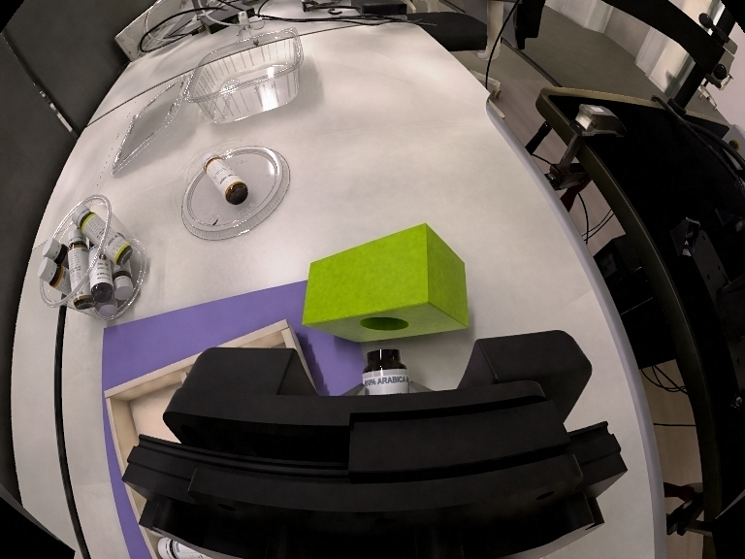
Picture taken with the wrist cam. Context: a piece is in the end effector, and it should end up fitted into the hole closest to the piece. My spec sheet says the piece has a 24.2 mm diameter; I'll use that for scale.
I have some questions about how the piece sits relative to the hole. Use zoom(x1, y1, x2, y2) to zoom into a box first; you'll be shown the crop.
zoom(350, 310, 470, 430)
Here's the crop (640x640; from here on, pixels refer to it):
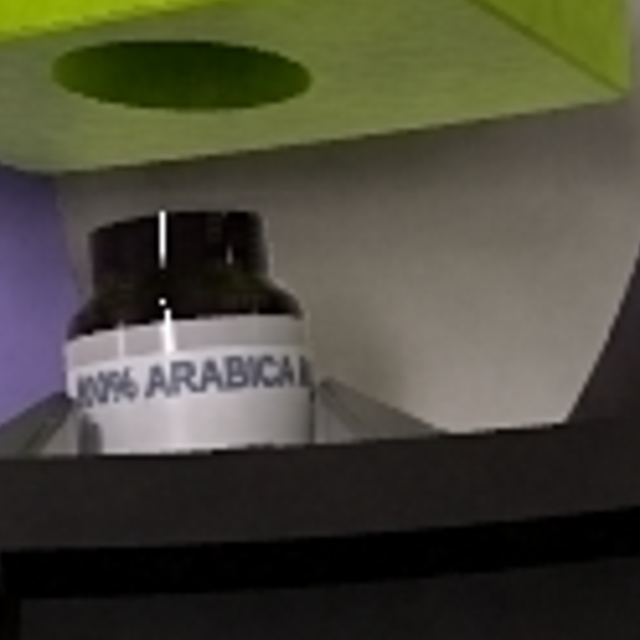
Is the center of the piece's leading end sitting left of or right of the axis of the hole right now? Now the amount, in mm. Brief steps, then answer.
Leading end at (176, 230), hole at (180, 78)
Gap along the axis ≈ 16.6 mm
Pushed straight in, it lands at (183, 72)
Its miss has a component of 2.1 px right
Scale that way ≈ 9.61 px/mm
Offset = 2.1 / 9.61 = 0.2 mm
=> right, 0.2 mm
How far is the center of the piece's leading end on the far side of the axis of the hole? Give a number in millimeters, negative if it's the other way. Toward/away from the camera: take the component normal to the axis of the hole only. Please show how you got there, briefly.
Leading end at (176, 230), hole at (180, 78)
Gap along the axis ≈ 16.6 mm
Pushed straight in, it lands at (183, 72)
Its miss has a component of 5.7 px toward the camera
Scale that way ≈ 2.57 px/mm
Offset = 5.7 / 2.57 = 2.2 mm
=> -2.2
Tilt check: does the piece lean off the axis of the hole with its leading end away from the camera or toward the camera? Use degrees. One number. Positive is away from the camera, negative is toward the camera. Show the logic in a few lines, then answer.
If it were straight, the piece would be seen about 80° from end-on
It's seen about 79° from end-on
Its rear end leans 80 - 79 = 1° toward the camera, so its leading end points away from the camera
=> 1
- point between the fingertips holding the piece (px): (185, 420)
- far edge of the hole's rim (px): (179, 111)
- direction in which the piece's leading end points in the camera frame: [-0.08, -0.90, 0.42]
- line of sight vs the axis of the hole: 75 deg
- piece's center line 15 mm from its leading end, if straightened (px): (169, 378)
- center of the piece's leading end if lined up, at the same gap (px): (174, 234)
